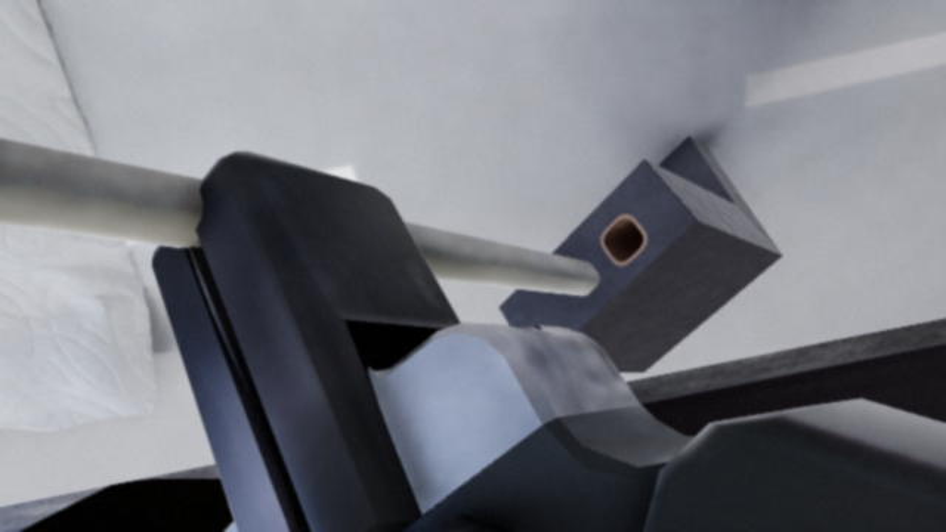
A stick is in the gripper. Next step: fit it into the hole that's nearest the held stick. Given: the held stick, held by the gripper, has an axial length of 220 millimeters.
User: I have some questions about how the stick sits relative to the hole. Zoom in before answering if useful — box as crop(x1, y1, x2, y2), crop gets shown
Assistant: crop(490, 210, 690, 410)
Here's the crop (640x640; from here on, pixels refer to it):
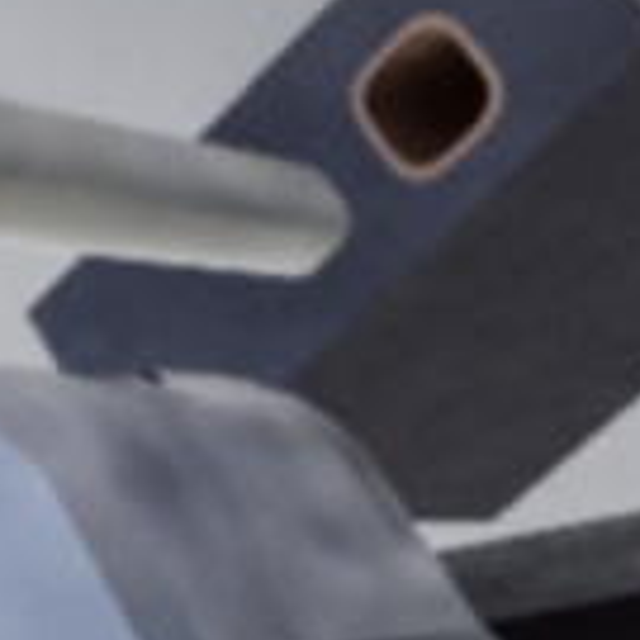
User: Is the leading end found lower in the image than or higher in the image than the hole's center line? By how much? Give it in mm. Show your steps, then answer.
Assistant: Leading end at (304, 221), hole at (425, 96)
Gap along the axis ≈ 9.6 mm
Pushed straight in, it lands at (387, 238)
Its miss has a component of 146.9 px down in the image
Scale that way ≈ 16.31 px/mm
Offset = 146.9 / 16.31 = 9.0 mm
Answer: 9.0 mm lower
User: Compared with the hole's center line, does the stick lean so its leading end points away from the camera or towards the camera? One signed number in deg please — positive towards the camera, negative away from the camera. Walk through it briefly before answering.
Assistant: If it were straight, the stick would be seen about 32° from end-on
It's seen about 26° from end-on
Its tail end leans 32 - 26 = 6° towards the camera, so its leading end points away from the camera
Answer: -6
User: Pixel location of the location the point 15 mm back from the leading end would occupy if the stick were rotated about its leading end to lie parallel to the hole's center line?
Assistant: (155, 191)
